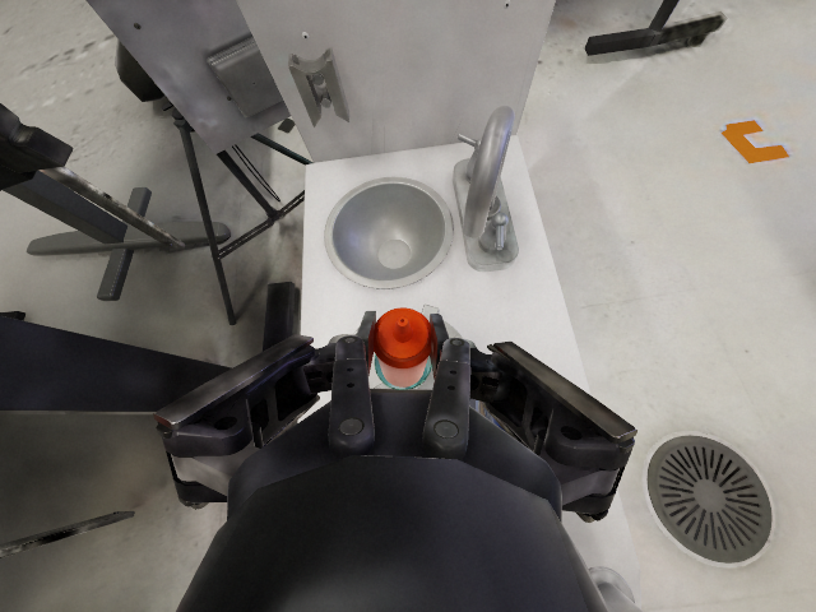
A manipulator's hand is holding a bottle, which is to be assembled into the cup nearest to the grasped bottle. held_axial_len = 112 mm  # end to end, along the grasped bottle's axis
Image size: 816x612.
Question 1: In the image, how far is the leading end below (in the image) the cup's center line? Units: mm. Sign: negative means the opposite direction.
4.8

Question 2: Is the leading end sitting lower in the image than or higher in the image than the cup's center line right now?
lower
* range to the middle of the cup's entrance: 26.1 cm
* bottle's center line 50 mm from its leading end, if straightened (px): [395, 353]
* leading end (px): [402, 365]

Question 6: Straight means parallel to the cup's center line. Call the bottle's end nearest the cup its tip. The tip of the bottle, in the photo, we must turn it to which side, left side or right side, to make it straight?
right

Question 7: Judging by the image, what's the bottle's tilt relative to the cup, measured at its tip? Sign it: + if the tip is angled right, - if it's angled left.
-6°
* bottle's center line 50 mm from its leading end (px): [402, 351]
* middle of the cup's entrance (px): [403, 360]
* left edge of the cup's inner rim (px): [375, 360]
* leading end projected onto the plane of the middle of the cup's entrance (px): [403, 366]
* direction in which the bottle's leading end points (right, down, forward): [-0.01, 0.37, 0.93]

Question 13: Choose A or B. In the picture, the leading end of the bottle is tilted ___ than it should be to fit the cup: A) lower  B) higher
A

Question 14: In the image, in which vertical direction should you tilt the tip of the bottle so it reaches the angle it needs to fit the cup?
Up
